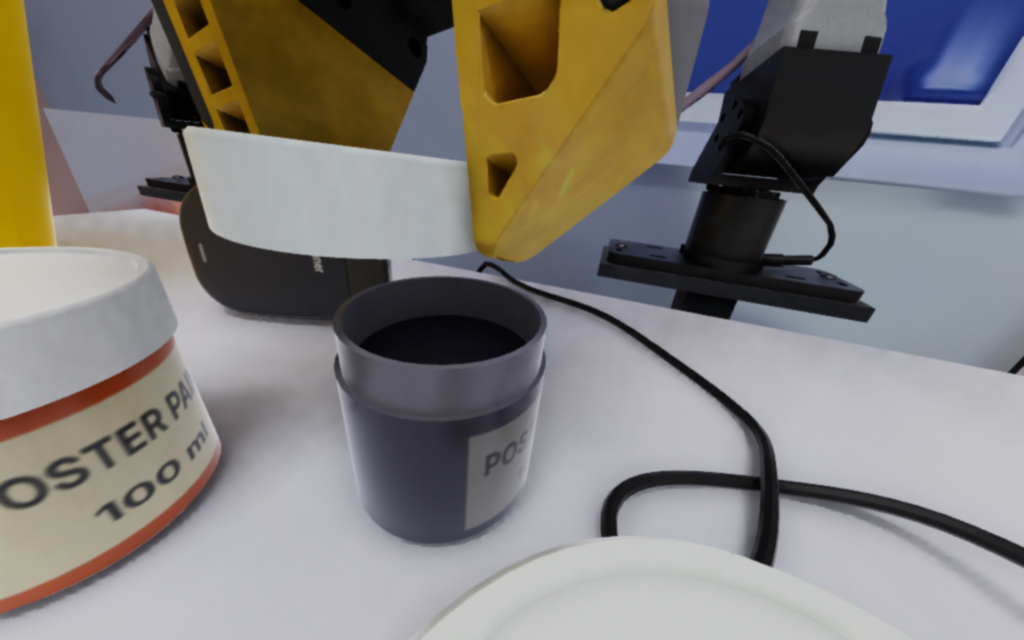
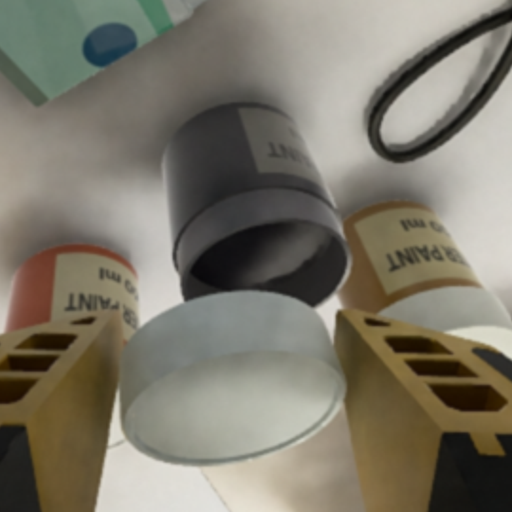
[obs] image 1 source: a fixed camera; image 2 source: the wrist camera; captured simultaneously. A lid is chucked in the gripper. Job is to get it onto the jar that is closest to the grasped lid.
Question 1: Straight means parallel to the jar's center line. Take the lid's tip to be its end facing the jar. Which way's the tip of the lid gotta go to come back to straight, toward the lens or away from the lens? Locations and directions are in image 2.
Toward
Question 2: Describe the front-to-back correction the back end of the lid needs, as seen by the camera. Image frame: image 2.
Leaning away from the camera
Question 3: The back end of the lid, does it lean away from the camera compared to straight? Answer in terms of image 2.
No
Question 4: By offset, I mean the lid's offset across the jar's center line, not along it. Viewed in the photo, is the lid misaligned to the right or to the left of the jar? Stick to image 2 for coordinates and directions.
Left
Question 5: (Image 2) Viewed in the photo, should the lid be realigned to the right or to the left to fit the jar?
Right
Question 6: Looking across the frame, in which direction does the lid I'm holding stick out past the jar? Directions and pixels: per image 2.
To the left.
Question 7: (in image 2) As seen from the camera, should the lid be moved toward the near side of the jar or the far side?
near
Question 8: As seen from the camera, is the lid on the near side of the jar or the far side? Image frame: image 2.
far
